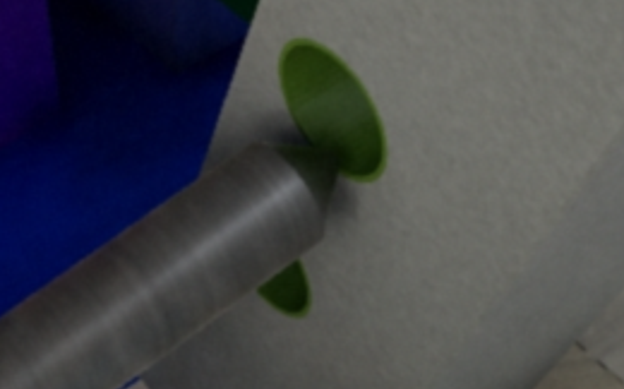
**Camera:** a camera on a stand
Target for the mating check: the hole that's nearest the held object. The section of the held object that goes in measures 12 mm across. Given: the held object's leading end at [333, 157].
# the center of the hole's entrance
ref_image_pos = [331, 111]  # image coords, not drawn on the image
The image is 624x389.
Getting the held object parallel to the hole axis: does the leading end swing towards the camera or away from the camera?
Away
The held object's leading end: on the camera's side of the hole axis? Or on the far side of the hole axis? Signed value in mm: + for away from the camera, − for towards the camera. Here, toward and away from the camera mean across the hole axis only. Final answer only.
4.1
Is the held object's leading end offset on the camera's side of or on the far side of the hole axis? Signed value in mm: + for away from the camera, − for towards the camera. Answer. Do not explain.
4.1
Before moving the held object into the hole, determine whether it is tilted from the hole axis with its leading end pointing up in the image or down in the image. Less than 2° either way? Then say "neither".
Up
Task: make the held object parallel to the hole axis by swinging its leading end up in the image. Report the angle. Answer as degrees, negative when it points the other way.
-3.4
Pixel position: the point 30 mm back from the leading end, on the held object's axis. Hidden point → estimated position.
[94, 328]
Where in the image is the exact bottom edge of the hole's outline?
[371, 174]
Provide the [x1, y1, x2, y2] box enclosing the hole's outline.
[282, 44, 382, 176]
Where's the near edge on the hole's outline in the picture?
[362, 90]
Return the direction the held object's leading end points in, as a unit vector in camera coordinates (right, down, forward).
[0.80, -0.54, 0.26]
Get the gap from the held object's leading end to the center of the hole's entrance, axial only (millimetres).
0.4 mm
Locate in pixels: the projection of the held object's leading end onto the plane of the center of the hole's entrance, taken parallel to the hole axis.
[336, 155]
